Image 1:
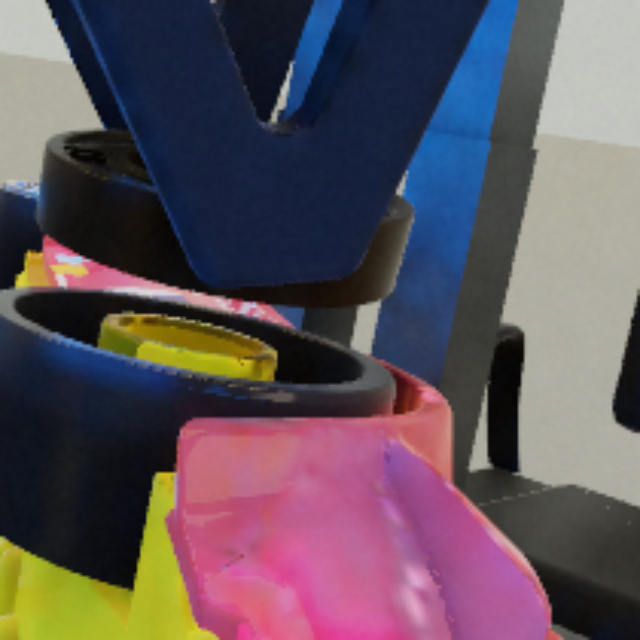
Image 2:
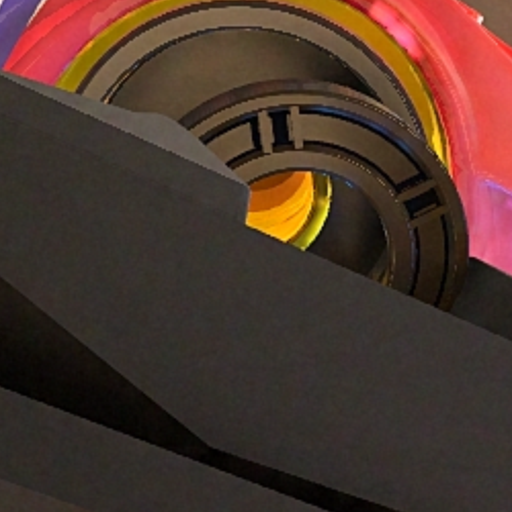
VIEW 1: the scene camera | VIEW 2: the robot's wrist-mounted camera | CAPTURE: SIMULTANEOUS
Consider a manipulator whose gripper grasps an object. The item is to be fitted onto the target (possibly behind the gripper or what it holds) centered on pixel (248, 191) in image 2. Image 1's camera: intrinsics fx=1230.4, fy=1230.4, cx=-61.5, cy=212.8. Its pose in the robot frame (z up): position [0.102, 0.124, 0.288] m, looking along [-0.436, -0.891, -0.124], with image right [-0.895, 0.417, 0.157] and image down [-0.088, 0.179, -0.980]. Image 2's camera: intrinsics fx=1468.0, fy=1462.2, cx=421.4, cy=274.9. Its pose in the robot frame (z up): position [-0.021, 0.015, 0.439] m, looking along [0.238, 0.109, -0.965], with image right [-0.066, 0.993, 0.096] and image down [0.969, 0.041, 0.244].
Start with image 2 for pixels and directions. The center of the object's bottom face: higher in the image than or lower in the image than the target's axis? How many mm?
3.8 mm lower
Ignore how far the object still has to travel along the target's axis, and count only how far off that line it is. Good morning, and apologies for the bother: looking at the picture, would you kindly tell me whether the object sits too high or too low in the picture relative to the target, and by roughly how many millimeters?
Too low, by 3.8 mm
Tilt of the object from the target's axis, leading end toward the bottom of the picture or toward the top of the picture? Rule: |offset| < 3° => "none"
Up
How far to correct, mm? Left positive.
4.8 mm
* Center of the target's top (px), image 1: x=189, y=334
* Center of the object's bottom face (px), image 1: x=209, y=247
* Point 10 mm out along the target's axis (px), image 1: x=205, y=249
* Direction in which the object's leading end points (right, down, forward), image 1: [-0.14, 0.96, 0.25]
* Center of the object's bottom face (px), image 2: x=289, y=241
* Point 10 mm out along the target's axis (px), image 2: x=247, y=208
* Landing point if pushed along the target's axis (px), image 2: x=289, y=221
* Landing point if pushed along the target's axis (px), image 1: x=191, y=345
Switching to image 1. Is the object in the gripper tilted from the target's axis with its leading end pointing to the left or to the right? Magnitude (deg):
1° left
